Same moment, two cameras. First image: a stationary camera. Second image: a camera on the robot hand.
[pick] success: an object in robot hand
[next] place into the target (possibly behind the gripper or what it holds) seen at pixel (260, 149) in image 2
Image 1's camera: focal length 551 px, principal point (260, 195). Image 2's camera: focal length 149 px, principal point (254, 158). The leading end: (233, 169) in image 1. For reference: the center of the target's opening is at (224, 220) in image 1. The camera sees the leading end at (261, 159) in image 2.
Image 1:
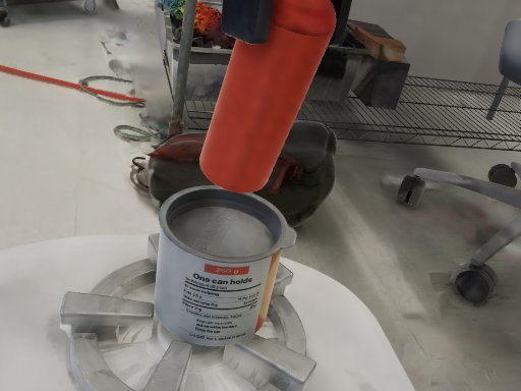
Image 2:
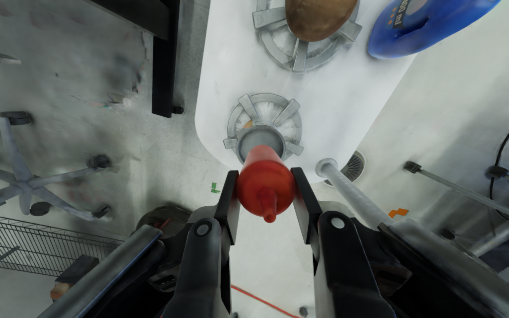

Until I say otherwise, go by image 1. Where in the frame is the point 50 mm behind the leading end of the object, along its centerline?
(266, 83)

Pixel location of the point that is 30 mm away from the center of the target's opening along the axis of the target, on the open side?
(234, 169)

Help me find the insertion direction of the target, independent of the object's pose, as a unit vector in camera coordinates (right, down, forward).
[-0.18, 0.84, 0.51]

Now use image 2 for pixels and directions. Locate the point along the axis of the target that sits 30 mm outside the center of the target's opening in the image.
(261, 159)

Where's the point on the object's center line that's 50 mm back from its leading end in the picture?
(263, 172)

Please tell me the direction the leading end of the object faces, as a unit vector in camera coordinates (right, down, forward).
[0.02, -0.20, 0.98]

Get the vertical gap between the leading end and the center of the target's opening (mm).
30.3 mm

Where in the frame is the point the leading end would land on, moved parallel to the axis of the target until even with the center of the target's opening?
(261, 149)

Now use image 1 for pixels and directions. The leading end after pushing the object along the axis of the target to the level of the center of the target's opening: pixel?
(224, 220)

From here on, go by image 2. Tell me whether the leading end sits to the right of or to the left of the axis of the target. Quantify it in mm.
right, 0.4 mm

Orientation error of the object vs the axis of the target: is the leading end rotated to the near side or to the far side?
far side
